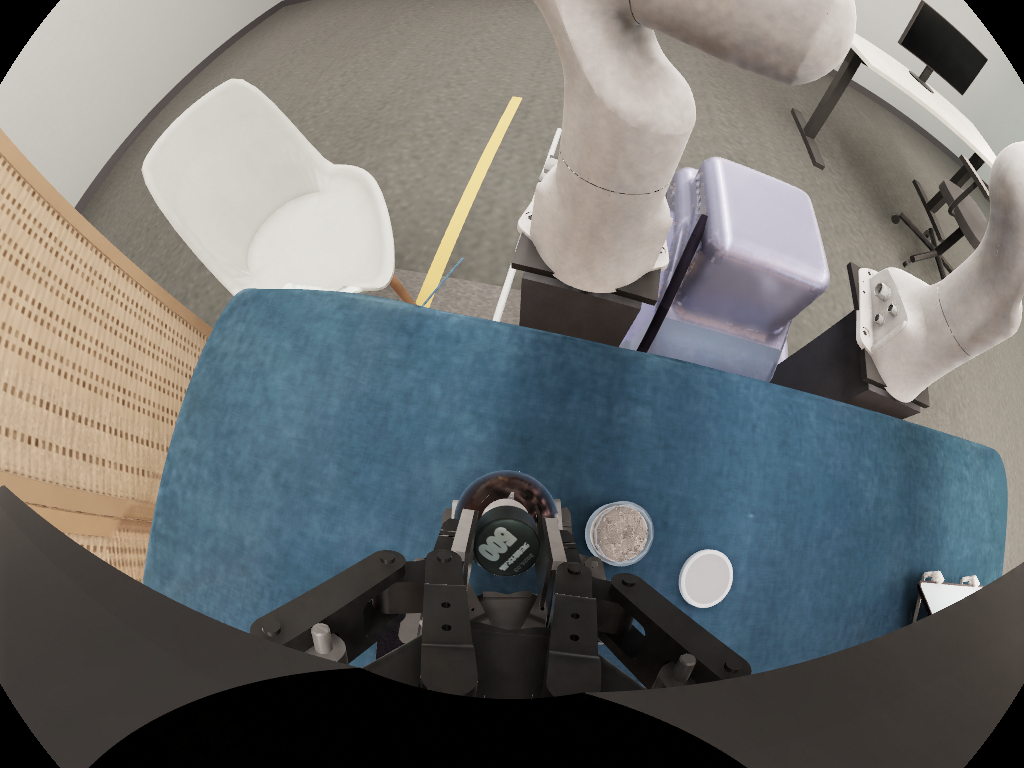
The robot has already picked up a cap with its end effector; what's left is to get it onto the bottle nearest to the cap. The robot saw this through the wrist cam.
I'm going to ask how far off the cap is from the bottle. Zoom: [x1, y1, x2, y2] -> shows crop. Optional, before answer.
[450, 460, 590, 600]
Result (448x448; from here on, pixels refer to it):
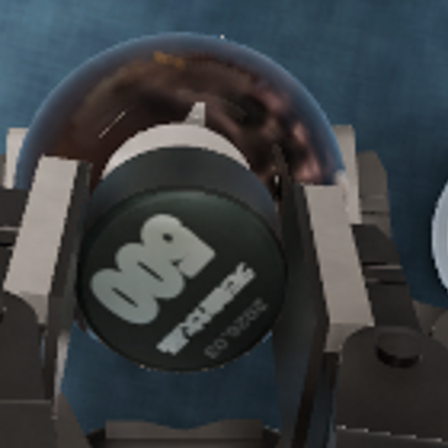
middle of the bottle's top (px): (177, 203)
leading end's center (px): (181, 235)
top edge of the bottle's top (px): (177, 123)
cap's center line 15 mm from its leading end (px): (181, 284)
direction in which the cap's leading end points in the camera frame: [-0.01, -0.08, 1.00]
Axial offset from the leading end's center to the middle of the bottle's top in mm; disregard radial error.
Hard to tell from nearly end-on: about 2 to 23 mm. A look from the side would help.
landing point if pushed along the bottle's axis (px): (181, 233)
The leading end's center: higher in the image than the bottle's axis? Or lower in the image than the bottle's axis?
lower
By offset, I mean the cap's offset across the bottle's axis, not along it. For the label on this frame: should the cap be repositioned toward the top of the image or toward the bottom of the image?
Top
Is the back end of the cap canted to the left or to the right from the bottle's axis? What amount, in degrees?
right, 0.2°
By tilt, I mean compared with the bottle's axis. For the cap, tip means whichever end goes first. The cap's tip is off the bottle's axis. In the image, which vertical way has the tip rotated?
Up
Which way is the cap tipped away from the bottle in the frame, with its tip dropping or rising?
rising
